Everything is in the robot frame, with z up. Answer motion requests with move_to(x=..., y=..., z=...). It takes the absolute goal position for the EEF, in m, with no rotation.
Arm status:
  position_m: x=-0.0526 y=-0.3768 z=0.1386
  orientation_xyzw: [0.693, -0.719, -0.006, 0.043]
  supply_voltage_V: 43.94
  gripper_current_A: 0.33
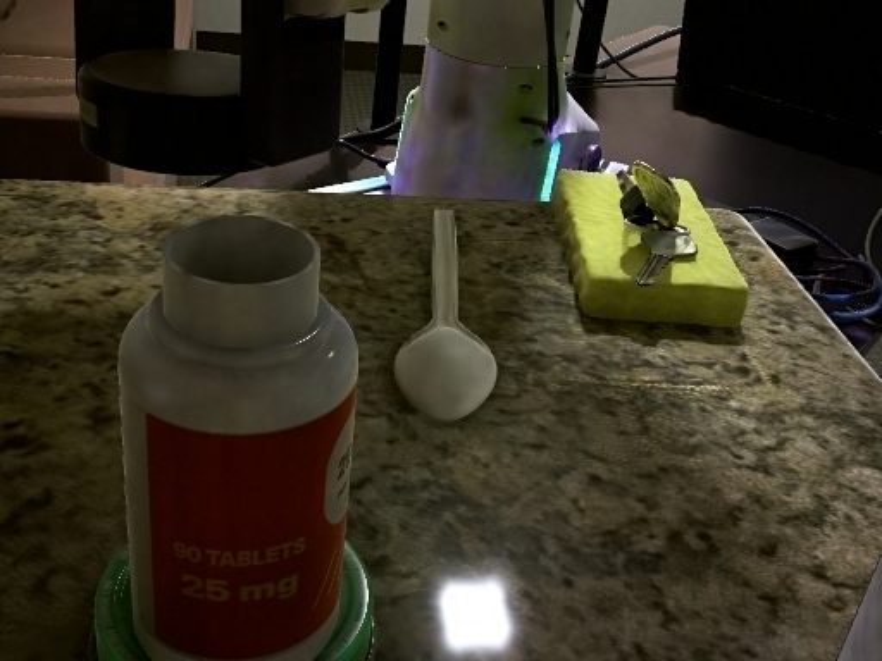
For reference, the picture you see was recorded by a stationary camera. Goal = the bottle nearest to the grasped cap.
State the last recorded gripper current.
0.33 A
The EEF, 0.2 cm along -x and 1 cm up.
move_to(x=-0.0546, y=-0.3768, z=0.1486)
